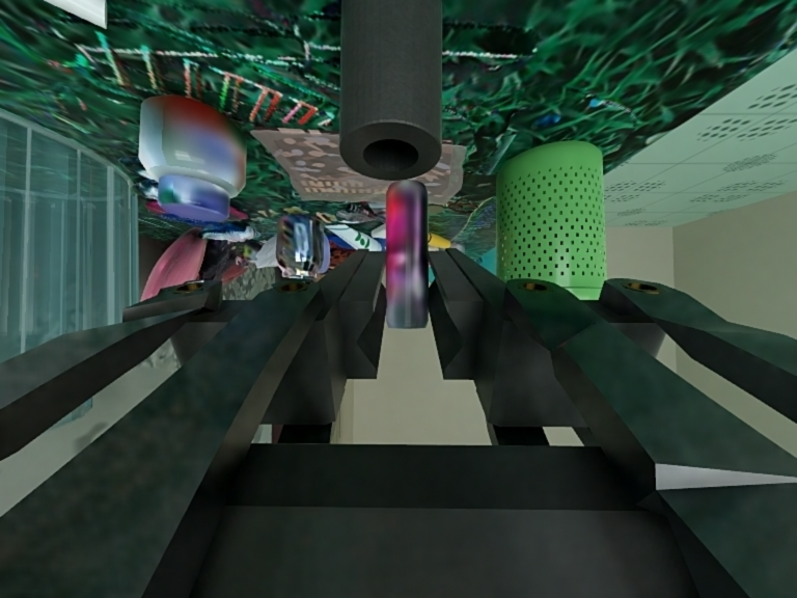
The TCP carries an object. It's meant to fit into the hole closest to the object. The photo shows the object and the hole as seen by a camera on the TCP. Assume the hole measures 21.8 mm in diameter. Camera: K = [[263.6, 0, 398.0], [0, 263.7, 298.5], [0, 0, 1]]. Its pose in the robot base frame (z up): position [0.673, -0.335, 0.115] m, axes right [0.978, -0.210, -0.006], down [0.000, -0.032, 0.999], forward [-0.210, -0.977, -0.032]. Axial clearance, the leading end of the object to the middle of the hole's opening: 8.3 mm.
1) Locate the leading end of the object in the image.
(406, 188)

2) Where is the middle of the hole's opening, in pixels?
(390, 156)

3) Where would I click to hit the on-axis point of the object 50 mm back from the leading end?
(407, 305)

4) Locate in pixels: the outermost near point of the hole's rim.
(390, 139)

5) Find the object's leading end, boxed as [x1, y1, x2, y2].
[386, 178, 426, 197]

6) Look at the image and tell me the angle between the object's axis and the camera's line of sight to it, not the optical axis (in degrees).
65°

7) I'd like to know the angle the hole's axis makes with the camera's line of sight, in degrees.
60°

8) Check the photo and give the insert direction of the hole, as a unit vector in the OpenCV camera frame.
[0.01, -1.00, 0.03]

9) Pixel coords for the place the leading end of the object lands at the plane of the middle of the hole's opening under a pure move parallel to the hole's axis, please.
(407, 169)

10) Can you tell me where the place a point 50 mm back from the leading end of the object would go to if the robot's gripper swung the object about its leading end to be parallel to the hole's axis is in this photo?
(406, 305)

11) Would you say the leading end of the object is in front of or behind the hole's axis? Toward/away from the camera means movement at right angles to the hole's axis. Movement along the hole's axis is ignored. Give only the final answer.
behind

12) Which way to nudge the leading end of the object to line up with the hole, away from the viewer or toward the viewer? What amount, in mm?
toward, 9.4 mm

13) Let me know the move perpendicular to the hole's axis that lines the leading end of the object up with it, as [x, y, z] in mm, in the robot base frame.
[-4.5, 10.6, 0.0]

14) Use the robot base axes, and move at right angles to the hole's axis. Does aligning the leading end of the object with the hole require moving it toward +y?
yes

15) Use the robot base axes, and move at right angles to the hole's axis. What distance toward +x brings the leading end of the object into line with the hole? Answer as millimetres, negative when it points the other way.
-4.5

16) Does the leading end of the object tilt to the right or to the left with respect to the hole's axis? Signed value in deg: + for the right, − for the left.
0

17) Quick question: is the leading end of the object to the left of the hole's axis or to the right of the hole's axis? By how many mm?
right, 6.6 mm

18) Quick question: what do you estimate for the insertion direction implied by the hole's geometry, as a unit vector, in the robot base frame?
[0.00, 0.00, -1.00]

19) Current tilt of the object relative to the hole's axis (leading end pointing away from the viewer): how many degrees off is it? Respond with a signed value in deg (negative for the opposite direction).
0
